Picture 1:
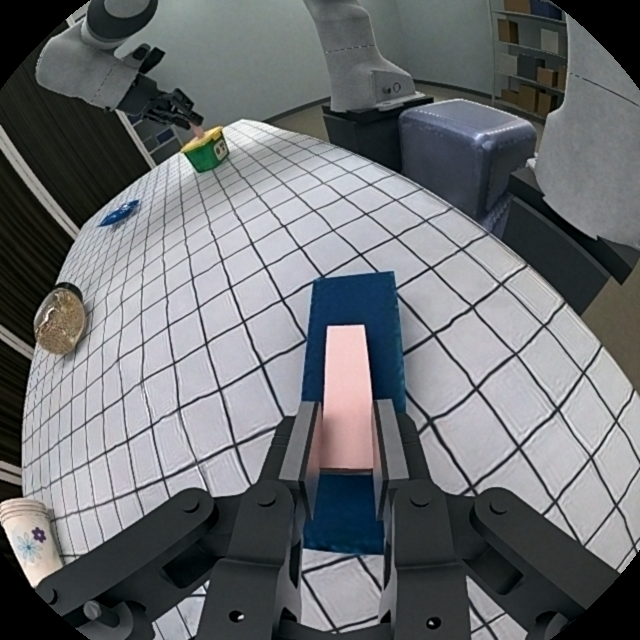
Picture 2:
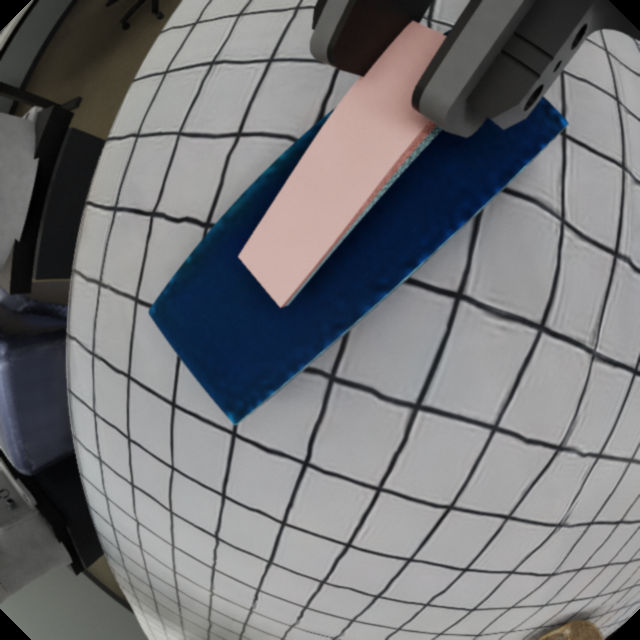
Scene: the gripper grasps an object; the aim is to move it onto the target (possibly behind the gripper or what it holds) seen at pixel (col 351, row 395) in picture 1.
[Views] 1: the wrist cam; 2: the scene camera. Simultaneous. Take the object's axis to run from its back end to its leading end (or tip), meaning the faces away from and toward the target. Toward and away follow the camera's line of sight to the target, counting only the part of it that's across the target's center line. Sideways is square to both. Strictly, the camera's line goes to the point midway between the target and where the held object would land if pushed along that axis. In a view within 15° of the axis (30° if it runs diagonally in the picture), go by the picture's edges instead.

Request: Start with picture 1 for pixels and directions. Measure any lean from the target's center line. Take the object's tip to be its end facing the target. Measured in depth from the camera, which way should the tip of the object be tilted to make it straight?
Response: Away from the camera
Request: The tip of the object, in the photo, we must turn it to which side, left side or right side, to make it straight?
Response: right
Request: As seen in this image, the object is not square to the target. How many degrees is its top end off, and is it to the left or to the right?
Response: 12 degrees, to the right
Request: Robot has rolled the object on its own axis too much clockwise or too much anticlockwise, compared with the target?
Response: anticlockwise
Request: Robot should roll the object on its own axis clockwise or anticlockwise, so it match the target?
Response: clockwise
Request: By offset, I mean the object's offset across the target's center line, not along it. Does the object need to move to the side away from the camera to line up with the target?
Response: Yes
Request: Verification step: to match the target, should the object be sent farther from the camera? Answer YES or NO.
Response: YES
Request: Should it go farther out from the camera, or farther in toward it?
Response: Farther out from the camera, 3 mm.
